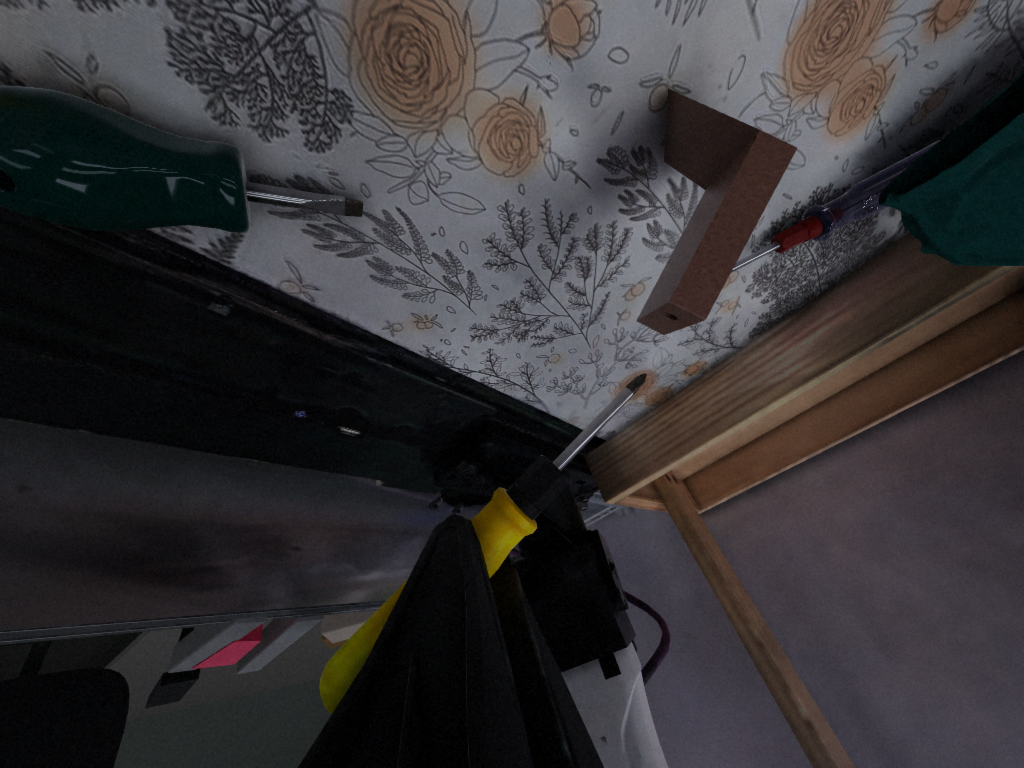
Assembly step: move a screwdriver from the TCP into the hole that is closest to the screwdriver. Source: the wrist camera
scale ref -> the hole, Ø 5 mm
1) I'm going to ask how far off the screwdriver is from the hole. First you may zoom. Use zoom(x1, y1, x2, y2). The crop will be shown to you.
zoom(550, 260, 750, 460)
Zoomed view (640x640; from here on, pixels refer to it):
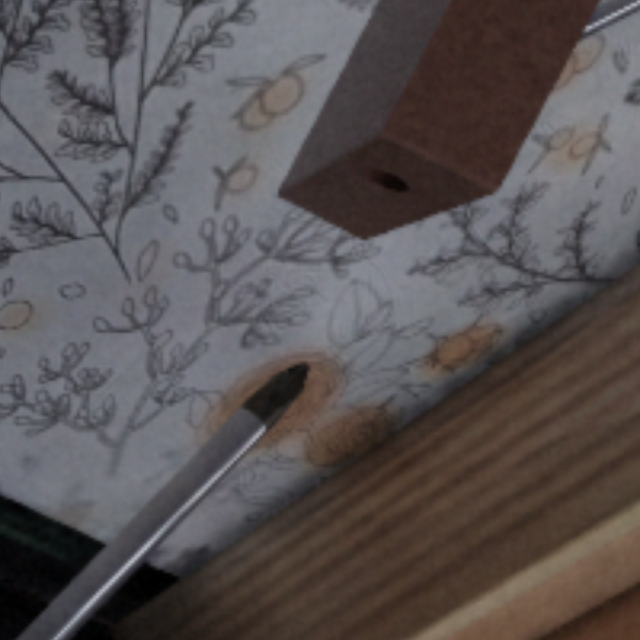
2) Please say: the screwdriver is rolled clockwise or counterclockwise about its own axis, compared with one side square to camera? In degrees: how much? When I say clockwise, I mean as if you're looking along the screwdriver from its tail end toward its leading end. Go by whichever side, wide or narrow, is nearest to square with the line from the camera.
Unclear from this view: somewhere between 27° clockwise and 13° counterclockwise. I'd look again from closer, or from another side.
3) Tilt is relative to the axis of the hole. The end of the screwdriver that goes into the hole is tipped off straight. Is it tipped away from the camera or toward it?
away
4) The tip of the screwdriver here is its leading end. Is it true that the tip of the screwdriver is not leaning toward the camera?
Yes
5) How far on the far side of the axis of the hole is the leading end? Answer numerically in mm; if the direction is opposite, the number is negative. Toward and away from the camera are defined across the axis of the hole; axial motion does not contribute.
+2.1
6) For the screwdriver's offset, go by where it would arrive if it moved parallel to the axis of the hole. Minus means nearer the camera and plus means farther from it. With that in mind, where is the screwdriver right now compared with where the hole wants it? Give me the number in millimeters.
+2.1 mm
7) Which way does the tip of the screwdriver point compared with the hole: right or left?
Right
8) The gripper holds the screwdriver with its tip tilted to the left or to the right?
The tip is tilted to the right.
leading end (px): (305, 365)
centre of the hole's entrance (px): (386, 180)
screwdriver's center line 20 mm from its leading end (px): (183, 492)
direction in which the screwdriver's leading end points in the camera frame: [0.71, -0.70, 0.11]
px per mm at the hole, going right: 9.6
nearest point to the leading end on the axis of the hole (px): (292, 355)
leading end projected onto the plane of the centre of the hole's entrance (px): (398, 191)
